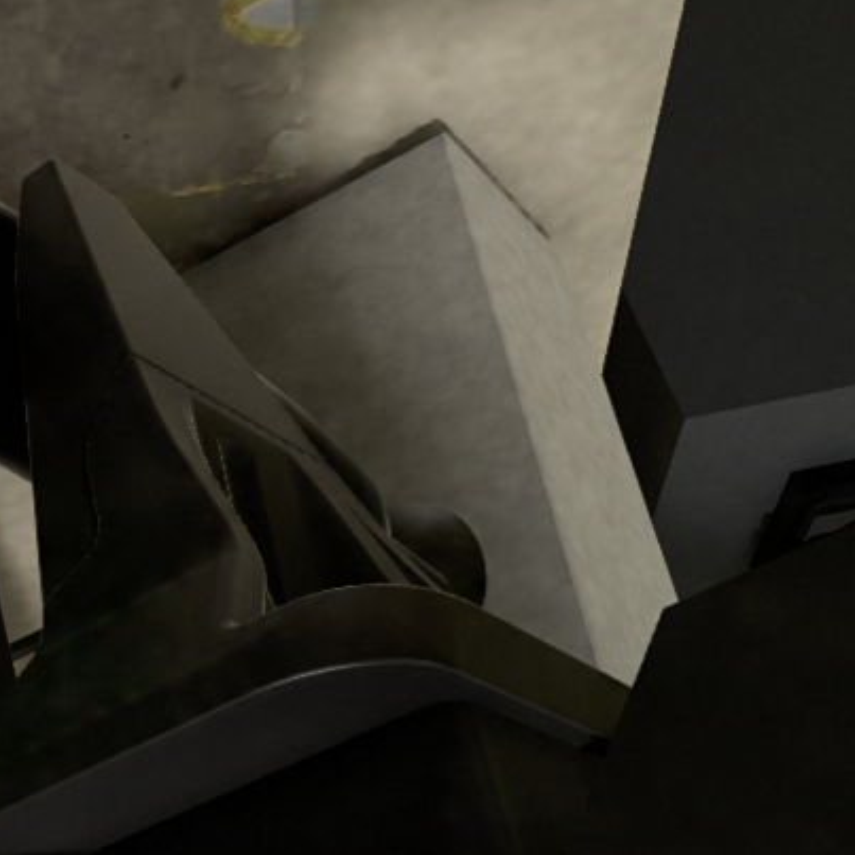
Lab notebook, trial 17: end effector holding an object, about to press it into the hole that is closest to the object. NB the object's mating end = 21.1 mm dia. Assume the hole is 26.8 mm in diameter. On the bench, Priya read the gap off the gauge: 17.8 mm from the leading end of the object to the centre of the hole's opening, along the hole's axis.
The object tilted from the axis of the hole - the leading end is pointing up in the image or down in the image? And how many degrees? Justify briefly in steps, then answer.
Leading end at [426, 597]
10 mm back along its center line: [386, 572]
If it were straight, that would be at [390, 575]
The difference has a component of 1.6 px up in the image
At about 7.66 px/mm, that's 1.6 / 7.66 = 0.2 mm
Its tail end leans asin(0.2 / 10) = 1° that way, so its leading end points down in the image
So: down, 1°

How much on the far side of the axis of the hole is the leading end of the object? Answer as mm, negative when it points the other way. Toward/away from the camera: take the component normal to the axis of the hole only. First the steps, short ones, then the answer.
Leading end at [426, 597], hole at [406, 586]
Gap along the axis ≈ 17.8 mm
Pushed straight in, it lands at [486, 631]
Its miss has a component of 91.8 px towards the camera
Scale that way ≈ 5.94 px/mm
Offset = 91.8 / 5.94 = 15.5 mm
So: -15.5
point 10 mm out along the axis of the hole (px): [373, 567]
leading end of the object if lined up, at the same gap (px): [345, 551]
